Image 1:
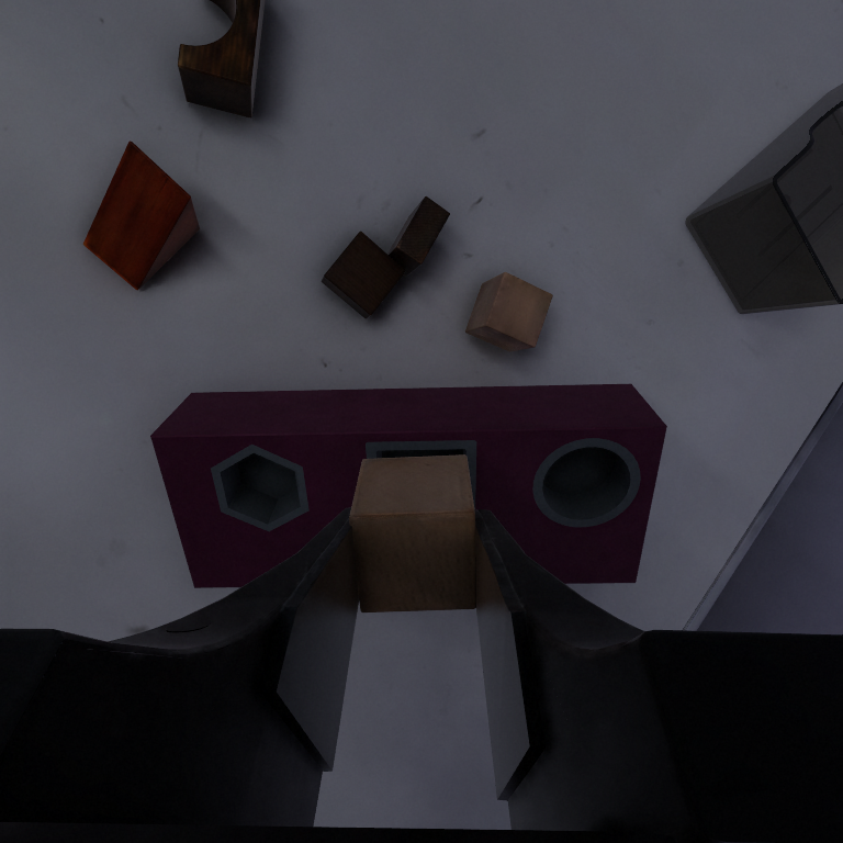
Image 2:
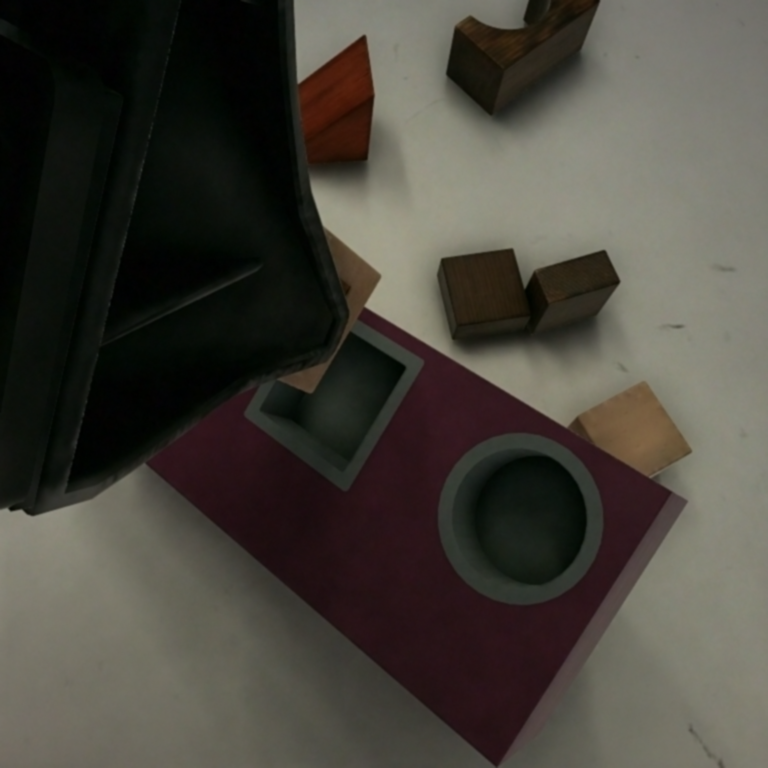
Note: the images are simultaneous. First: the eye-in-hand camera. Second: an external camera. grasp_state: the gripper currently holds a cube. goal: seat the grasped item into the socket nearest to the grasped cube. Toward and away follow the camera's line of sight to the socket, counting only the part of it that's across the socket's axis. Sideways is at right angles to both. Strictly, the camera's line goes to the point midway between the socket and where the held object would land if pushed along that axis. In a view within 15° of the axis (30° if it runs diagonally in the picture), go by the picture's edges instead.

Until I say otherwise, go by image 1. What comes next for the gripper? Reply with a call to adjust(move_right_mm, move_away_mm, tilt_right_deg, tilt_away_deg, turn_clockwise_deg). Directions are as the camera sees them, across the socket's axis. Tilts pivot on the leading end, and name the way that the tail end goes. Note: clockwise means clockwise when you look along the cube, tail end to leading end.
adjust(1.6, 15.3, 0, 3, 1)
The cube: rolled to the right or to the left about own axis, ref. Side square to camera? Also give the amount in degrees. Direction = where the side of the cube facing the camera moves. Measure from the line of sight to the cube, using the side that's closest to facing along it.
Left, 5 degrees
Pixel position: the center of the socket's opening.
(422,487)
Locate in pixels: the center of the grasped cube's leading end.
(417,500)
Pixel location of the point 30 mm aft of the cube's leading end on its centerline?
(415,565)
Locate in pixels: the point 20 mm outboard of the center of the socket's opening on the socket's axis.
(421,521)
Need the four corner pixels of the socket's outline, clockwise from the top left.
(376,450), (466,449), (465,521), (381,522)
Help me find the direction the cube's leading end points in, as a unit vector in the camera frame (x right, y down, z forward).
[0.01, -0.41, 0.91]
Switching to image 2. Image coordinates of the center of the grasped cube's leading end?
(298,306)
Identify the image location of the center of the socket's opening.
(329,389)
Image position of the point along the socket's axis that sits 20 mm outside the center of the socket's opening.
(288,374)
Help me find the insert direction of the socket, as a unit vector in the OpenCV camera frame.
[0.42, 0.18, 0.89]
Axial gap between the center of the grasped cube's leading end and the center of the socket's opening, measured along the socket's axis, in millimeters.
30 mm
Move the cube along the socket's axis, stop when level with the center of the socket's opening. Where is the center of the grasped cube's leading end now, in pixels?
(358,336)
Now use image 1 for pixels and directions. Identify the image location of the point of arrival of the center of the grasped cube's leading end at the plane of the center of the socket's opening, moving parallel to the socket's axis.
(418,450)
